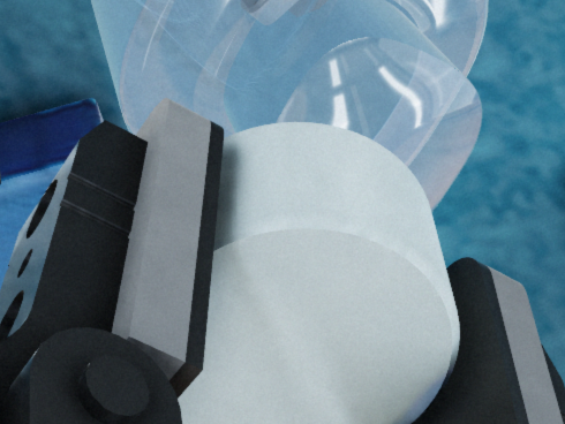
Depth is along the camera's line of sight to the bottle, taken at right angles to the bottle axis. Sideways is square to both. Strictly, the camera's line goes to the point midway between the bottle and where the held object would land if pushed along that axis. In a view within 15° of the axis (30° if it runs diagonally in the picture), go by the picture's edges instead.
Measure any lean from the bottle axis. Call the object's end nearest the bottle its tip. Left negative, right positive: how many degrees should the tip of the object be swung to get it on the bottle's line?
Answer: -13°
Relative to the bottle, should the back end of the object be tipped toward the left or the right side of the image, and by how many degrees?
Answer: Toward the right side, 13 degrees
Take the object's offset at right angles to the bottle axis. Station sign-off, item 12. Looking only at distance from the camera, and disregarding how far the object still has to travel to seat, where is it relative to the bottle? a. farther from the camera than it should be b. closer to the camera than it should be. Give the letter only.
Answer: a
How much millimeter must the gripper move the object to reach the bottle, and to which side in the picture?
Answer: 14.4 mm to the right
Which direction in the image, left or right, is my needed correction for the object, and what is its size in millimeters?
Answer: Right, 14.4 mm
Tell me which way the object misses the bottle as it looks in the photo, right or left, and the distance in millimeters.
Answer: Left, 14.4 millimeters
